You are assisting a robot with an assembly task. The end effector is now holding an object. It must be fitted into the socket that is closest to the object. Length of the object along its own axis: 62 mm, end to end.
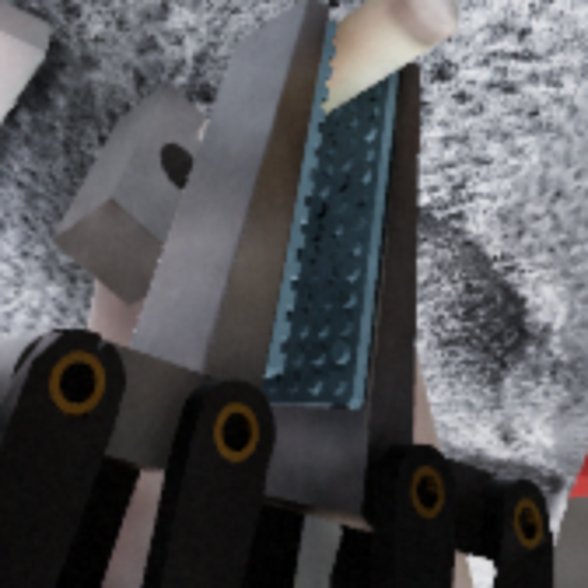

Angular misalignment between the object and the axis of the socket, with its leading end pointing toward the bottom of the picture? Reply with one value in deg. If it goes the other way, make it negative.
0
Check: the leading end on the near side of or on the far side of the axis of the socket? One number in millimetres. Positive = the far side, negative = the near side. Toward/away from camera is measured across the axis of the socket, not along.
-11.1
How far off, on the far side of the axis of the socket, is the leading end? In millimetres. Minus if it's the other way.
-11.1
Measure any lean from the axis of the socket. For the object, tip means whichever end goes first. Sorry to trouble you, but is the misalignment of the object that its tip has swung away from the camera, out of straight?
Yes
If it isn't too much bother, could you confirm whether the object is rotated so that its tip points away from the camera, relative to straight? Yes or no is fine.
Yes
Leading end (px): [219, 146]
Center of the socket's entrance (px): [181, 167]
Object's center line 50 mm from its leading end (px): [383, 34]
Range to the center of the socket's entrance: 17.5 cm
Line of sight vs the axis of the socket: 55°
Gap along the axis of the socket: 19.3 mm
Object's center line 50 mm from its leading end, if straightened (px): [408, 17]
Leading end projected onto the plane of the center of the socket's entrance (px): [161, 186]
